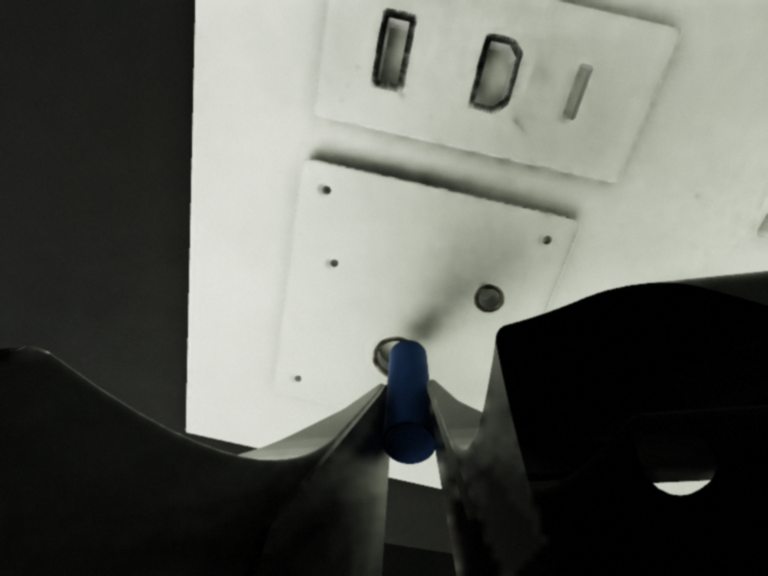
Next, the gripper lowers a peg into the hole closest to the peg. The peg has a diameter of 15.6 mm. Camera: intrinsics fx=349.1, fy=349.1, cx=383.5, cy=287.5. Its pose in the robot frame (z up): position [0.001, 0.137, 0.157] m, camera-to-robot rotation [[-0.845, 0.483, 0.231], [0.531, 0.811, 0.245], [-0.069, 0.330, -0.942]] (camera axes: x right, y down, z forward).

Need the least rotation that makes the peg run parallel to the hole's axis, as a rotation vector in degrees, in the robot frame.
[1, 0, 0]
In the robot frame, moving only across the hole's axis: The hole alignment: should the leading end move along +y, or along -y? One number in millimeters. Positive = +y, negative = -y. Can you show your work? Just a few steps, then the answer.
Move right ≈ -5.2 mm, along [-0.84, 0.55, 0.00]
Move to the far side ≈ 8.0 mm, along [0.55, 0.84, 0.00]
y: -5.2 × 0.55 + 8.0 × 0.84 = 3.9 mm
Answer: 3.9
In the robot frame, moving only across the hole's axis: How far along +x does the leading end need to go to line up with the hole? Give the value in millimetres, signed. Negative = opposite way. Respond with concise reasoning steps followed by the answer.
Move right ≈ -5.2 mm, along [-0.84, 0.55, 0.00]
Move to the far side ≈ 8.0 mm, along [0.55, 0.84, 0.00]
x: -5.2 × -0.84 + 8.0 × 0.55 = 8.8 mm
Answer: 8.8
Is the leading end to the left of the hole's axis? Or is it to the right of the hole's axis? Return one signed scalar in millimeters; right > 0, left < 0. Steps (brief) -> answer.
Leading end at (408, 356), hole at (396, 357)
Gap along the axis ≈ 11.5 mm
Pushed straight in, it lands at (408, 343)
Its miss has a component of 11.3 px right
Scale that way ≈ 2.19 px/mm
Offset = 11.3 / 2.19 = 5.2 mm
Answer: 5.2
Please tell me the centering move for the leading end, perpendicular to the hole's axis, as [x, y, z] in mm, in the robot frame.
[8.7, 3.8, 0.0]
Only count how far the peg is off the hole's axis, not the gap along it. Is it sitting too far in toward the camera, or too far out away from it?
Too far in toward the camera
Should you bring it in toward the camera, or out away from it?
Out away from it
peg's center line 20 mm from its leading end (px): (408, 384)
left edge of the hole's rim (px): (377, 356)
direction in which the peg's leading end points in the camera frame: [0.06, -0.34, 0.94]
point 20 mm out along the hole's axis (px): (394, 383)
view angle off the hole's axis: 31°
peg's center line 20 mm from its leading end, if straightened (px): (407, 383)
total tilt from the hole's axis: 1°
